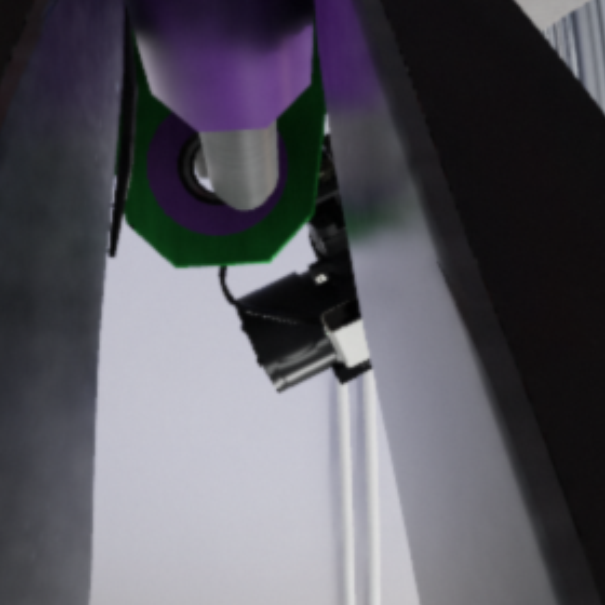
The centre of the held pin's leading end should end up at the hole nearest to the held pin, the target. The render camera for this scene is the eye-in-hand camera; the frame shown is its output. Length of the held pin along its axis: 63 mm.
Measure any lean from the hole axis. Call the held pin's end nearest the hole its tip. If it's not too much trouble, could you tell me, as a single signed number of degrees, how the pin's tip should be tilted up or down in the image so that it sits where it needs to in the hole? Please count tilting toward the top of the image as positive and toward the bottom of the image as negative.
+23°

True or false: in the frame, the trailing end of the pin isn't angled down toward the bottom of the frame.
True

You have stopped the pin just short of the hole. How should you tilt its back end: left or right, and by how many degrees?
Right, 3°

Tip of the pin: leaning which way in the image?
Right

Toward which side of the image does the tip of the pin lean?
Right

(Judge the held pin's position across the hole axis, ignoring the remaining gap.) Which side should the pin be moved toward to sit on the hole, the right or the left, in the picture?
left

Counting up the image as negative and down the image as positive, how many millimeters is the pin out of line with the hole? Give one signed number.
+2.8 mm
